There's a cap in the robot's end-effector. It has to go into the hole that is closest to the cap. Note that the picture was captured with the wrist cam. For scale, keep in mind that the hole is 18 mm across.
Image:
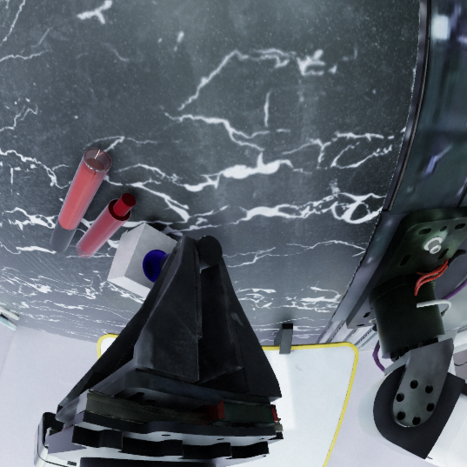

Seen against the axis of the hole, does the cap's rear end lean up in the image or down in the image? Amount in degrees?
4° up

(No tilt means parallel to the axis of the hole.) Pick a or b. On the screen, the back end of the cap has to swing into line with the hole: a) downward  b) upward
a

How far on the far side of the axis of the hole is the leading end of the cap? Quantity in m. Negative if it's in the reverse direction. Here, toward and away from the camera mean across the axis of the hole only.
+0.0082

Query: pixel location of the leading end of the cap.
(170, 265)

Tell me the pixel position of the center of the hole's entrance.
(157, 266)

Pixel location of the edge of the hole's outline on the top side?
(154, 251)

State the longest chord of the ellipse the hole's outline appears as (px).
30

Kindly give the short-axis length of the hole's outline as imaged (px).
26

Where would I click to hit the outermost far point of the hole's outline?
(170, 263)

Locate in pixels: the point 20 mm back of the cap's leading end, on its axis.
(189, 258)

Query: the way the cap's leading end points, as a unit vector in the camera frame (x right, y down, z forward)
[-0.54, 0.35, 0.76]

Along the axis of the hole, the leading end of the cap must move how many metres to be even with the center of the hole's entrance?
0.0010 m

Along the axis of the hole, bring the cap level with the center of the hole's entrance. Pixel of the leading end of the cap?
(169, 266)
